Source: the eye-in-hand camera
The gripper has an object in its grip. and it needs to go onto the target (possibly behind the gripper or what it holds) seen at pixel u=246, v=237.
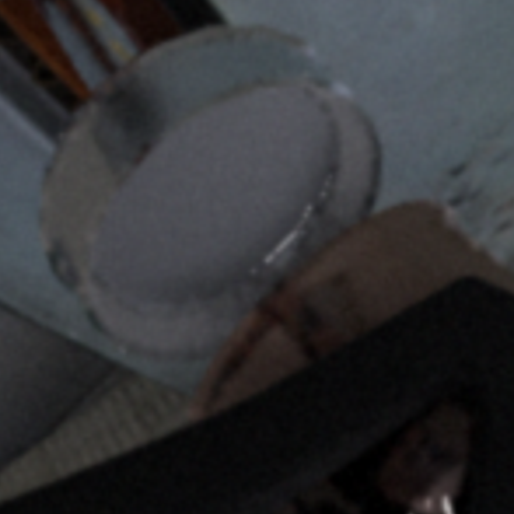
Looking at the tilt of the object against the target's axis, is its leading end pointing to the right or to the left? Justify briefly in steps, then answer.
Leading end at (333, 340)
20 mm back along its center line: (423, 430)
If it were straight, that would be at (417, 430)
The difference has a component of 4.5 px to the right
At about 6.76 px/mm, that's 4.5 / 6.76 = 0.7 mm
Its rear end leans asin(0.7 / 20) = 2° that way, so its leading end points to the left
Final answer: left
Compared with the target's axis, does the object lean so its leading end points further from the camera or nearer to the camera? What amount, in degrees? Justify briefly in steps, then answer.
If it were straight, the object would be seen about 63° from end-on
It's seen about 69° from end-on
Its rear end leans 69 - 63 = 6° further from the camera, so its leading end points nearer to the camera
Final answer: 6° nearer
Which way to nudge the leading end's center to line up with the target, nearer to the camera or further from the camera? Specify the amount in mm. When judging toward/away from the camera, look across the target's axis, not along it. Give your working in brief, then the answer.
Leading end at (333, 340), target at (246, 237)
Gap along the axis ≈ 12.7 mm
Pushed straight on, it lands at (288, 289)
Its miss has a component of 65.6 px further from the camera
Scale that way ≈ 3.72 px/mm
Offset = 65.6 / 3.72 = 17.6 mm
Final answer: 17.6 mm nearer
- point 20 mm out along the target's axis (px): (326, 329)
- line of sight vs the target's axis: 52°
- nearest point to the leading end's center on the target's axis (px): (295, 294)
